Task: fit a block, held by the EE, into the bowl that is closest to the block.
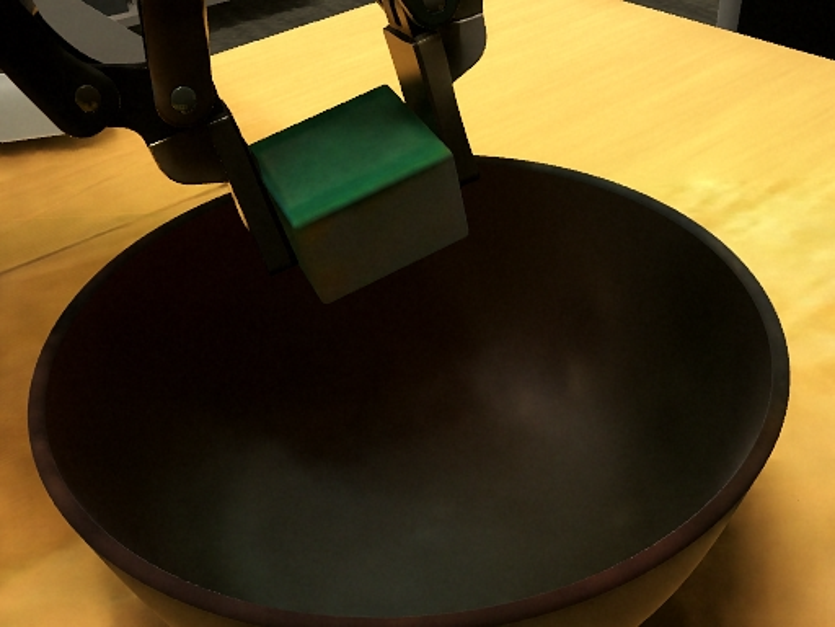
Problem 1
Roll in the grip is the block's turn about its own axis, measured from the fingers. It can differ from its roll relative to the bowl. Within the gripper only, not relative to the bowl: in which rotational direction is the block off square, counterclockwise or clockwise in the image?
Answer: Counterclockwise

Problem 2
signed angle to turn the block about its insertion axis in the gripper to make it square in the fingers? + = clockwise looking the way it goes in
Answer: +2°

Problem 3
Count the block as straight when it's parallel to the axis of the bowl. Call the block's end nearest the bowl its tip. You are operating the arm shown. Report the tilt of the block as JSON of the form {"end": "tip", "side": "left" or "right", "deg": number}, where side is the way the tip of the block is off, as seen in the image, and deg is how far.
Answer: {"end": "tip", "side": "right", "deg": 9}

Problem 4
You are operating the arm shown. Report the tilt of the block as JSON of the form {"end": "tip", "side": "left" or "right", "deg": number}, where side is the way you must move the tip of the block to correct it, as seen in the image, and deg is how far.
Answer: {"end": "tip", "side": "left", "deg": 9}

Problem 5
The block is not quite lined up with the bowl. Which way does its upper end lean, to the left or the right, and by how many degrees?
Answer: To the left, 9°

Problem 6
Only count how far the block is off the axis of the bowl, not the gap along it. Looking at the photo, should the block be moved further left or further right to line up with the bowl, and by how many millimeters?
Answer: Further right, 6.7 mm

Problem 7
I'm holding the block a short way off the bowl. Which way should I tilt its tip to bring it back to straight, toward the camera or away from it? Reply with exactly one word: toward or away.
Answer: toward

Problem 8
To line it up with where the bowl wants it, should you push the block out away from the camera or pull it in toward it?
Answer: Pull in

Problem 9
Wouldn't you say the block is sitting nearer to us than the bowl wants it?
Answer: No
